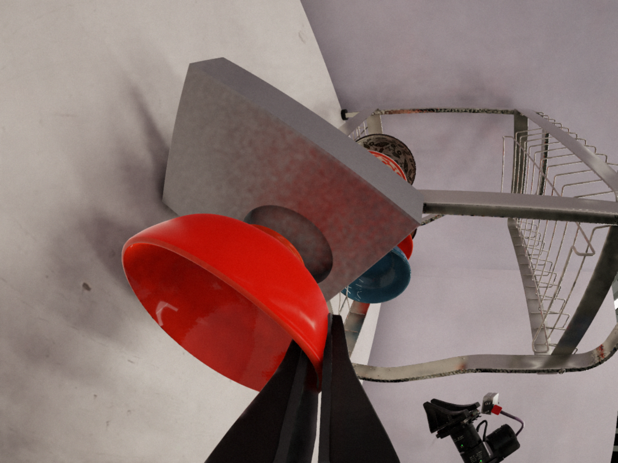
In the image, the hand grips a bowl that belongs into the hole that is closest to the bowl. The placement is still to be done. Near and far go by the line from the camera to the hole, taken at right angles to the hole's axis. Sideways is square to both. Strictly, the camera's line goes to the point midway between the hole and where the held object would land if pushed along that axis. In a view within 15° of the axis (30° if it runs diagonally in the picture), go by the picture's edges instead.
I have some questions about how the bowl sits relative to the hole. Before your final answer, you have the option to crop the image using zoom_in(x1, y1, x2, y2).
zoom_in(150, 140, 400, 390)
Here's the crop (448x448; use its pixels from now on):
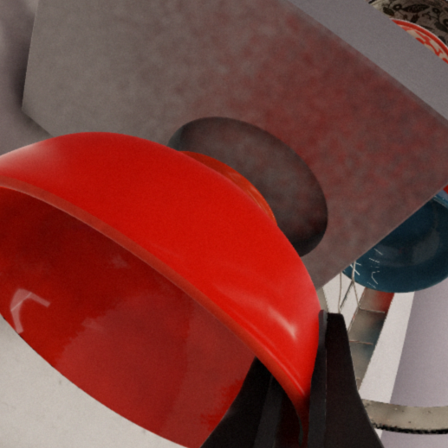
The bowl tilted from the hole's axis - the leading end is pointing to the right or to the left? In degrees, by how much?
0.3° left
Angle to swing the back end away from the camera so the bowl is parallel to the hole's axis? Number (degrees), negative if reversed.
-0.1
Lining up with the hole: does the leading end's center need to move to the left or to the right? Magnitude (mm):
5 mm right
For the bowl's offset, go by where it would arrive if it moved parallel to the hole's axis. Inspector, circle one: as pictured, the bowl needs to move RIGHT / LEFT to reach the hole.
Right
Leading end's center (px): (209, 213)
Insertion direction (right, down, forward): [0.39, -0.57, 0.73]
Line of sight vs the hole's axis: 49.1°
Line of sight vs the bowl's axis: 53.0°
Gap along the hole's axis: 14 mm
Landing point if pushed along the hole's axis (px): (228, 187)
